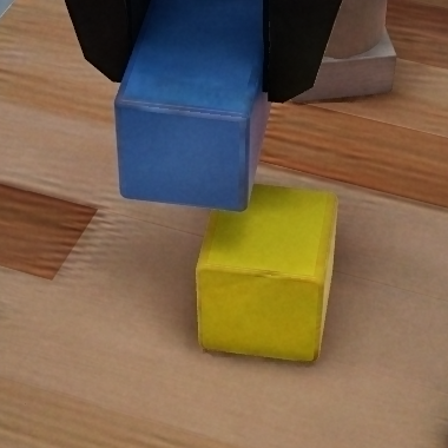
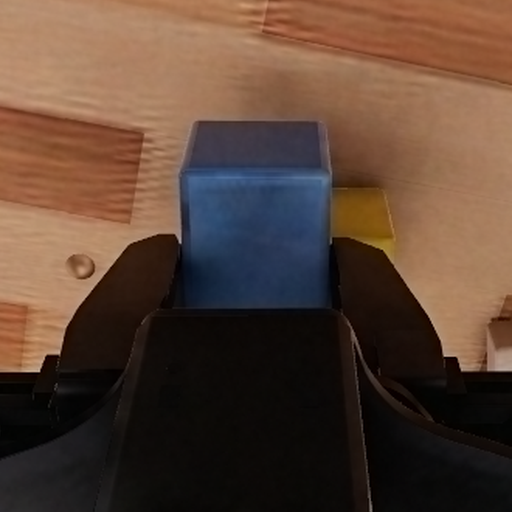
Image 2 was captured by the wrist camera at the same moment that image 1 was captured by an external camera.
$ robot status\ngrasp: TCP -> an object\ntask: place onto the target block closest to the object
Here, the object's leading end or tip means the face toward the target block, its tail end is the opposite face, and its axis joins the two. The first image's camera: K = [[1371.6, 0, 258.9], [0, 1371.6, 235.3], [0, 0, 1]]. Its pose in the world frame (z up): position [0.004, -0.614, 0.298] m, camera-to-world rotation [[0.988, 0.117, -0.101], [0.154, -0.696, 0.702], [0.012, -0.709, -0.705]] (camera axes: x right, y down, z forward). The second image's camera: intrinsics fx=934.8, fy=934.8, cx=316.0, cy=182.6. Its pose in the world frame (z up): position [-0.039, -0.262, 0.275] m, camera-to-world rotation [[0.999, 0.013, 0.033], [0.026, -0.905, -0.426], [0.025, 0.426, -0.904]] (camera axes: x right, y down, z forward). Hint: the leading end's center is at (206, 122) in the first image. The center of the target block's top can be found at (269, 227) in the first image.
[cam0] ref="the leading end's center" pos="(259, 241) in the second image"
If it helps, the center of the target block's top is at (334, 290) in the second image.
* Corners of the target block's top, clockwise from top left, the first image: (219, 176), (338, 190), (323, 281), (195, 266)
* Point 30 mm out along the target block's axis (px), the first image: (271, 129)
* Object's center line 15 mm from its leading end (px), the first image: (206, 72)
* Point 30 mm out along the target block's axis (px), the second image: (339, 362)
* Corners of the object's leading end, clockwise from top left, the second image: (190, 117), (326, 119), (319, 350), (199, 351)
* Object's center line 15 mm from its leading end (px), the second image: (257, 274)
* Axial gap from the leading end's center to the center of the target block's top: 12.1 mm
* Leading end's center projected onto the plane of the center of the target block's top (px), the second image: (260, 217)
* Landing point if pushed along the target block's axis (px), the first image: (207, 160)

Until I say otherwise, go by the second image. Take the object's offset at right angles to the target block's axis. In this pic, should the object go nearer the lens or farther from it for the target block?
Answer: Farther

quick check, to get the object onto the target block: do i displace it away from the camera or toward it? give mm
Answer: away from the camera, 21.1 mm

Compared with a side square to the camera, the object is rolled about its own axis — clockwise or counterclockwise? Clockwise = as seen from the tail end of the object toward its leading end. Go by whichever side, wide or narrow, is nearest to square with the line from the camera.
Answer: Counterclockwise
